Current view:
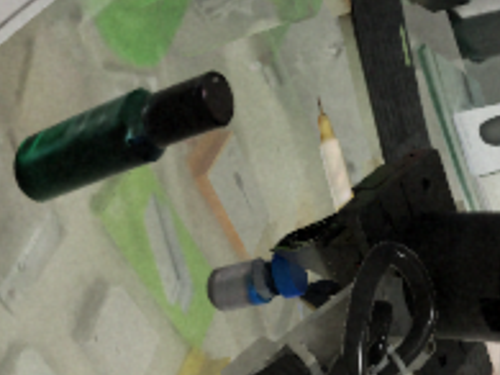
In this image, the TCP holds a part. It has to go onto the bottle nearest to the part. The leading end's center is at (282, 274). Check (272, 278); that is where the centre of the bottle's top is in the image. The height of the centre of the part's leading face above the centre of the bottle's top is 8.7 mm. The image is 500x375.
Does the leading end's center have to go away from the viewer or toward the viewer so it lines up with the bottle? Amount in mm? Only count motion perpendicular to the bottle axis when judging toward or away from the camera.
Can't tell exactly from this view: somewhere between 7.0 mm toward and 5.0 mm away. I'd look again from closer, or from another side.
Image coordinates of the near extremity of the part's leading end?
(273, 277)
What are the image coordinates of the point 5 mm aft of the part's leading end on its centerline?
(290, 272)
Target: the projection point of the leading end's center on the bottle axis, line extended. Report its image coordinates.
(285, 275)
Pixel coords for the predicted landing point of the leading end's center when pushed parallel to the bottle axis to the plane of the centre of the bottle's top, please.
(270, 277)
